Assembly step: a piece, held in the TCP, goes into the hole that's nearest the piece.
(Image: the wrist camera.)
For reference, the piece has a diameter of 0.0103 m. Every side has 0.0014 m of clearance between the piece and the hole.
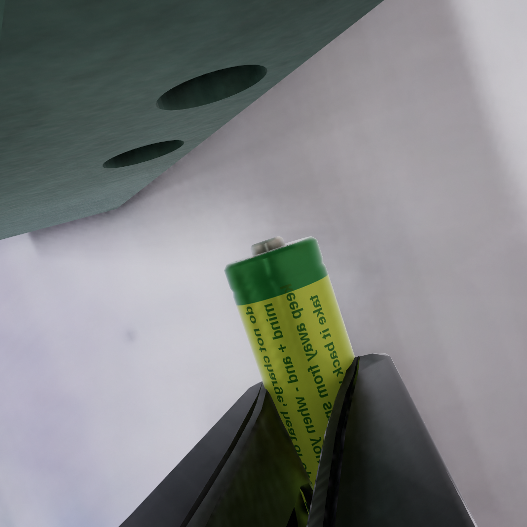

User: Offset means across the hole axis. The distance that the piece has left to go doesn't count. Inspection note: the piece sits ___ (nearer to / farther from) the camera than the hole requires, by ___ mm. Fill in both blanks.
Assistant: Nearer to, 6.7 mm

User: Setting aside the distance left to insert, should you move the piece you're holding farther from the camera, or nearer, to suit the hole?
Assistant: Farther

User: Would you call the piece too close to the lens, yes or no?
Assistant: Yes
